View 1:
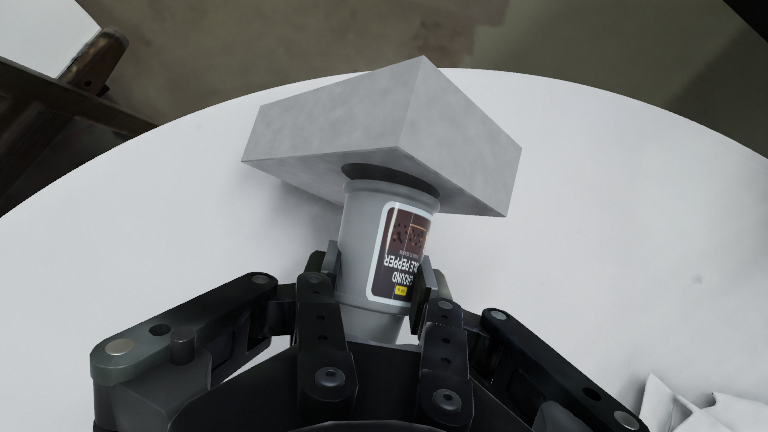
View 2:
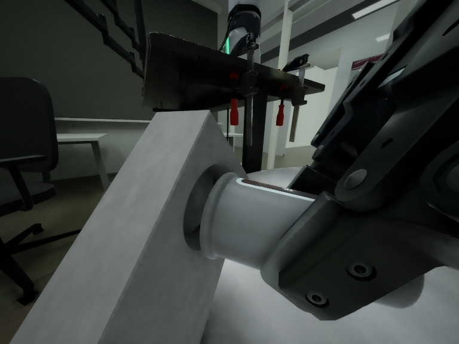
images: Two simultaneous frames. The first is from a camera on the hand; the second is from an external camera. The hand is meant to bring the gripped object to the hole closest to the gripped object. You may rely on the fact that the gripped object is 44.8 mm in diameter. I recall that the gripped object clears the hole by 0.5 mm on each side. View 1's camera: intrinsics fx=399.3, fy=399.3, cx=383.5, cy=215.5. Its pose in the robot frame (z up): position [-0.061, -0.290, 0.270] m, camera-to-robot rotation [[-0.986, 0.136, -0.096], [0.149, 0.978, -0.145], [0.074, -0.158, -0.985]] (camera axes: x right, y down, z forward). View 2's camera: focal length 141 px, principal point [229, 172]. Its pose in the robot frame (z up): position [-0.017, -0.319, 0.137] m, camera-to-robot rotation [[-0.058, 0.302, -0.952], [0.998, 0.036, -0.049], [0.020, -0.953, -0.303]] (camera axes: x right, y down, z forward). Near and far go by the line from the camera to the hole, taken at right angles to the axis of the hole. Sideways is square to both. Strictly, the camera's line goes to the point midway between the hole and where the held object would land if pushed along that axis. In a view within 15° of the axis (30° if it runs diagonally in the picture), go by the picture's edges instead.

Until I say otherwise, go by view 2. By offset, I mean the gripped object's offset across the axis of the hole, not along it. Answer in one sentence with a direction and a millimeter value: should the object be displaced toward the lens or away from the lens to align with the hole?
It should be displaced 4.5 mm toward the lens.

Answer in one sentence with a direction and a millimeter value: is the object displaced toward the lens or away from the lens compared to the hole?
It is displaced 4.5 mm away from the lens.

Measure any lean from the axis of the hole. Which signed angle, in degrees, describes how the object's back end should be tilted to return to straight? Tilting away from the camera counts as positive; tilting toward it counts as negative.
-3°

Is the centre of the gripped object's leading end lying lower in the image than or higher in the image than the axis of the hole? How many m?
0.0021 m lower

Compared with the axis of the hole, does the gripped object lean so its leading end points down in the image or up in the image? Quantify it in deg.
1 deg down
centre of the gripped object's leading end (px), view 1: [392, 193]
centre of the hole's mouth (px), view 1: [390, 183]
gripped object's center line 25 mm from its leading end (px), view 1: [380, 247]
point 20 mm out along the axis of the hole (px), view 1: [377, 225]
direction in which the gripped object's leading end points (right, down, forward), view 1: [0.22, -0.96, 0.15]
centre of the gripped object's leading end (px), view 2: [222, 211]
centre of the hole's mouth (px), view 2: [214, 205]
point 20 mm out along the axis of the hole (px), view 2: [249, 216]
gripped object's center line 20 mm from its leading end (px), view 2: [257, 222]
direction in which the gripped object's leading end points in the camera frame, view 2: [-0.91, -0.16, 0.38]
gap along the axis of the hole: 0.0033 m
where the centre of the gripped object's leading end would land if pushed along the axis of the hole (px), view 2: [216, 210]
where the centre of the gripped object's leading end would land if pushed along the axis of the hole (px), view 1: [394, 187]
